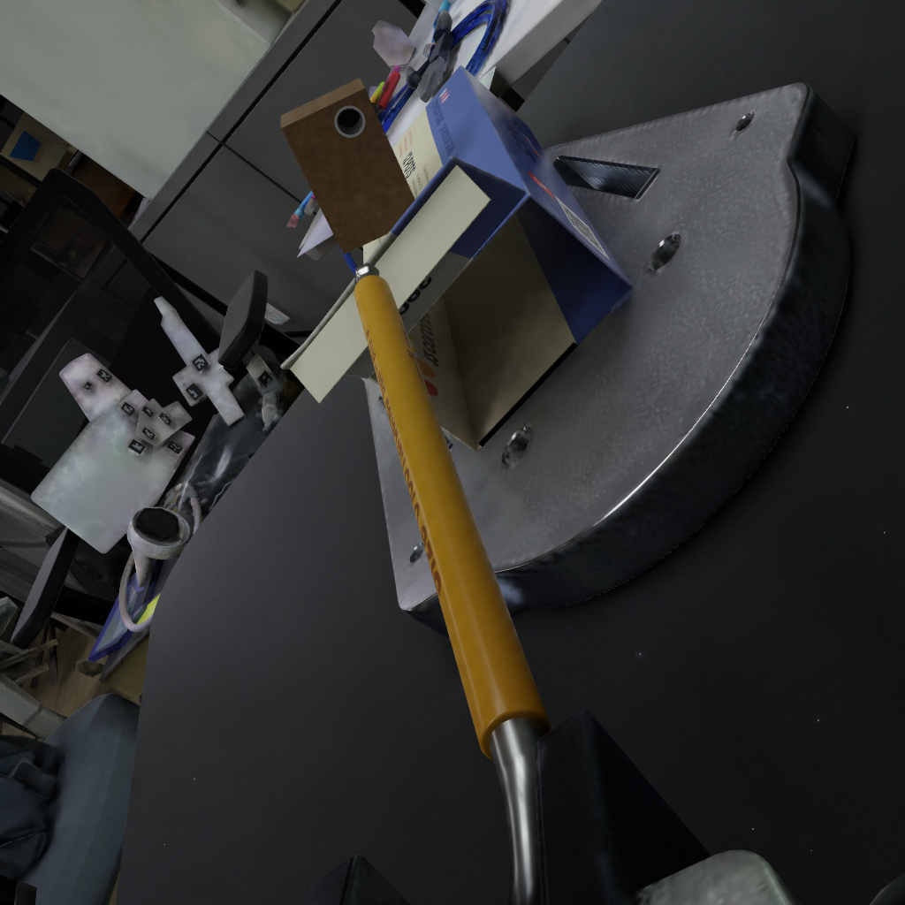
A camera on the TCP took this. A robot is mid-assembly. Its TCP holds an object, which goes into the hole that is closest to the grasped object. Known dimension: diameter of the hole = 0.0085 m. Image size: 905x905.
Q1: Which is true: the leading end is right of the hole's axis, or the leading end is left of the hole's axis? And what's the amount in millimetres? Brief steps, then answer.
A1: Leading end at x=365, y=272, hole at x=349, y=121
Gap along the axis ≈ 143.2 mm
Pushed straight in, it lands at x=336, y=152
Its miss has a component of 14.4 px left
Scale that way ≈ 2.99 px/mm
Offset = 14.4 / 2.99 = 4.8 mm
=> Left, 4.8 mm

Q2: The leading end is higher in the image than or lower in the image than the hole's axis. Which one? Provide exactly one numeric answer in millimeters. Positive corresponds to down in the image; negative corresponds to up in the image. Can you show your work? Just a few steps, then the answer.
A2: Leading end at x=365, y=272, hole at x=349, y=121
Gap along the axis ≈ 143.2 mm
Pushed straight in, it lands at x=336, y=152
Its miss has a component of 30.4 px down in the image
Scale that way ≈ 3.07 px/mm
Offset = 30.4 / 3.07 = 9.9 mm
=> +9.9

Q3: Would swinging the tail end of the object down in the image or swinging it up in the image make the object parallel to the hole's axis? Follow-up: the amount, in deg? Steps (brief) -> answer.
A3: Leading end at x=365, y=272
50 mm back along its center line: x=397, y=369
If it were straight, that would be at x=385, y=353
The difference has a component of 16.8 px down in the image
At about 5.31 px/mm, that's 16.8 / 5.31 = 3.2 mm
Its tail end leans asin(3.2 / 50) = 4° that way, so its leading end points up in the image
=> Up, 4°

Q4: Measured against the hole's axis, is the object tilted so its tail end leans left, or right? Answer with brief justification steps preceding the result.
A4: Leading end at x=365, y=272
50 mm back along its center line: x=397, y=369
If it were straight, that would be at x=385, y=353
The difference has a component of 11.3 px right
At about 5.66 px/mm, that's 11.3 / 5.66 = 2.0 mm
Its tail end leans asin(2.0 / 50) = 2° that way, so its leading end points left
=> Right

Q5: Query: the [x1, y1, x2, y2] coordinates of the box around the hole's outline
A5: [337, 108, 362, 134]

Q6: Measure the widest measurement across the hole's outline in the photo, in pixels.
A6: 26 px

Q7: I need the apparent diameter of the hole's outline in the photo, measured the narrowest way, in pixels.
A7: 25 px

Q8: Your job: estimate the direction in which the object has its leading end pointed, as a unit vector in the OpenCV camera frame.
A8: [-0.18, -0.49, 0.85]

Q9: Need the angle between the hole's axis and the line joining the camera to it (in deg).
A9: 9°

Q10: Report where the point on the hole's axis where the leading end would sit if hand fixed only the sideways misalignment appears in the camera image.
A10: x=386, y=227
